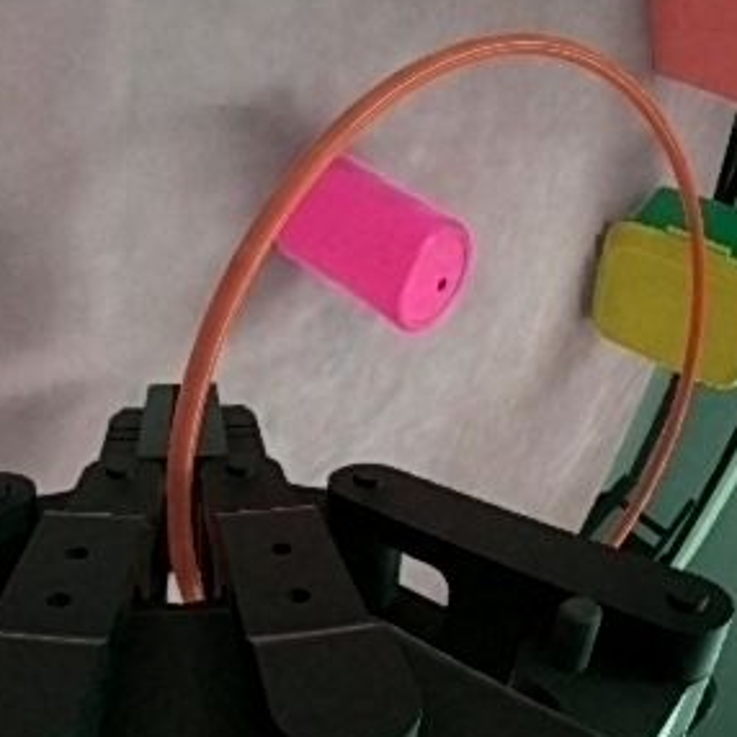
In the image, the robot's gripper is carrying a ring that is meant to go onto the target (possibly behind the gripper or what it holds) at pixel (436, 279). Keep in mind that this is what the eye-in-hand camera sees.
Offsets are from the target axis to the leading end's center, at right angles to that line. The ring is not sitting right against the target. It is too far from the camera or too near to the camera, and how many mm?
Too near to the camera, by 5.4 mm.

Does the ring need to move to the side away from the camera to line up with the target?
Yes

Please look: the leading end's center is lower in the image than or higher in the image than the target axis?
lower

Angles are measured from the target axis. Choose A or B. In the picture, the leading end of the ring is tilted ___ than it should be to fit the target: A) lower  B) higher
A

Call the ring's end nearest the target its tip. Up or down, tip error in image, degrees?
Down 5°

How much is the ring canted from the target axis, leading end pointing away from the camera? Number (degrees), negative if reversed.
18

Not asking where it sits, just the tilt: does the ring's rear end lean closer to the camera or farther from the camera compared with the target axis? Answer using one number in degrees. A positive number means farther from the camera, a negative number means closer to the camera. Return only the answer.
-18

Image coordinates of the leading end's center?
[505, 412]

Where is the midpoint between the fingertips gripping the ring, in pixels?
[184, 441]

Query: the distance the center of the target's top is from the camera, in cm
17.6 cm

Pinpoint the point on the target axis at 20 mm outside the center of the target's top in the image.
[506, 318]

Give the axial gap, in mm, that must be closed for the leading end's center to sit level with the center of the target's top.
32.5 mm

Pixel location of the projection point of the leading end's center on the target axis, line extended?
[554, 345]

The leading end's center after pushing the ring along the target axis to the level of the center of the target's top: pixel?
[389, 337]
